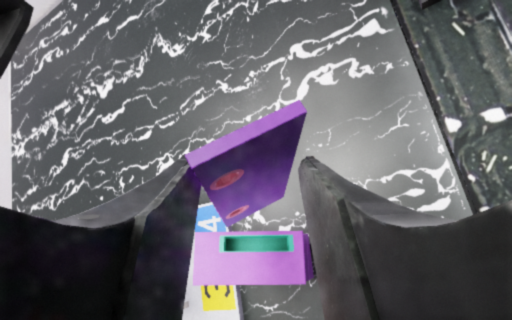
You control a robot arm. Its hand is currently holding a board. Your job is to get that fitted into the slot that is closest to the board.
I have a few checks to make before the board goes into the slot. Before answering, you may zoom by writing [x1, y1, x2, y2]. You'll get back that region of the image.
[160, 120, 340, 300]
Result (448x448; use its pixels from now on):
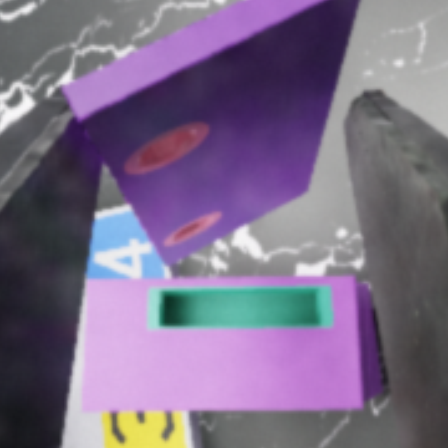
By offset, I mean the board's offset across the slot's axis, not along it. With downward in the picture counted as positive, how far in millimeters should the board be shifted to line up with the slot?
+21.1 mm
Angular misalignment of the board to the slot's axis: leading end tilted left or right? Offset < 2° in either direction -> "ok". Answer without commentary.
ok
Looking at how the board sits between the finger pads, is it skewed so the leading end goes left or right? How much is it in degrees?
Right, 1°
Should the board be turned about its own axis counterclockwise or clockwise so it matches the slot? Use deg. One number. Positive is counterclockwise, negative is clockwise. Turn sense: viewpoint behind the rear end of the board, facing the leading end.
-28
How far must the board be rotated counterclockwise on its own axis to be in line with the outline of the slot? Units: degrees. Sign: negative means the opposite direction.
-28
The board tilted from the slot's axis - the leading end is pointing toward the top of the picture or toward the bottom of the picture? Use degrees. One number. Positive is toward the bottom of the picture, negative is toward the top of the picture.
0
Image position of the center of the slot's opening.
(239, 307)
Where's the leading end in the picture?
(233, 220)
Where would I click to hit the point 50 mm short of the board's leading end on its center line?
(229, 175)
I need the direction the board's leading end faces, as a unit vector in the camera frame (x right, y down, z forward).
[0.01, 0.36, 0.93]
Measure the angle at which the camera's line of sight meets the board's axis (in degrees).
12°
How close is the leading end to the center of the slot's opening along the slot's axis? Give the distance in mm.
Hard to tell when looking along the axis: about 23 to 52 mm. A side view would help.
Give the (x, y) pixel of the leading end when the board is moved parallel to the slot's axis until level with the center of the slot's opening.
(235, 244)
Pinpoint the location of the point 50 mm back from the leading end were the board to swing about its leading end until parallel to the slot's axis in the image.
(230, 176)
